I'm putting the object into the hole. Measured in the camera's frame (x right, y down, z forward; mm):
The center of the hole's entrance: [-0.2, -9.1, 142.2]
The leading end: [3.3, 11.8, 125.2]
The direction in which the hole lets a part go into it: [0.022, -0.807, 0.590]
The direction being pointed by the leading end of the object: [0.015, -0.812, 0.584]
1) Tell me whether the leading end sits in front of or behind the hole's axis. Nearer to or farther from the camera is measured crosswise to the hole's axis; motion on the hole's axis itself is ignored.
In front
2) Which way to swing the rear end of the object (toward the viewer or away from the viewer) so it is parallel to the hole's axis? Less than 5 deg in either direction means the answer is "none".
none
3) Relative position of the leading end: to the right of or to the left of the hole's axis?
Right
